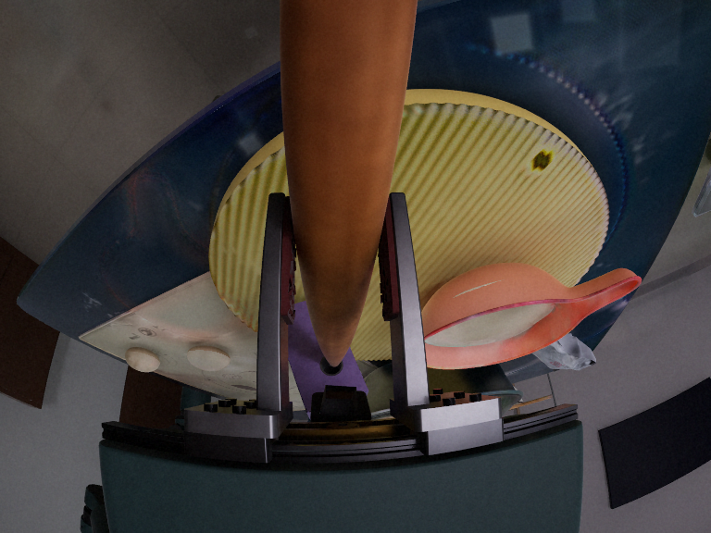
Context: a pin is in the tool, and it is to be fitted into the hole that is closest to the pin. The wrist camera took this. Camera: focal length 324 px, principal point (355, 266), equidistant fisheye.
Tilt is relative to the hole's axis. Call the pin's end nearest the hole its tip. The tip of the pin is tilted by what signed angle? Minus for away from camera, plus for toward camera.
-4°
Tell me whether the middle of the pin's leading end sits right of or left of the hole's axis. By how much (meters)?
right, 0.0023 m
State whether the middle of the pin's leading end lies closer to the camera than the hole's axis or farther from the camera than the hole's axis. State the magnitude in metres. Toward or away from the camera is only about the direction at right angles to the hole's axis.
closer, 0.0010 m
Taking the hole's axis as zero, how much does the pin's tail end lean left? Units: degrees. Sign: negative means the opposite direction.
0
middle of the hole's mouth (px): (331, 364)
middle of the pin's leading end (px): (334, 362)
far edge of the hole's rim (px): (331, 355)
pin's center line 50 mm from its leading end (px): (334, 344)
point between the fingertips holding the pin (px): (336, 206)
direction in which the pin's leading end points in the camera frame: [-0.07, 0.51, 0.85]
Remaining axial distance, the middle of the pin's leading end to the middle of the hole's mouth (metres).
Can't tell exactly from this far: roughly 0.0000 to 0.0230 m. A closer look would help.
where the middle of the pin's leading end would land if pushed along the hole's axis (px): (334, 365)
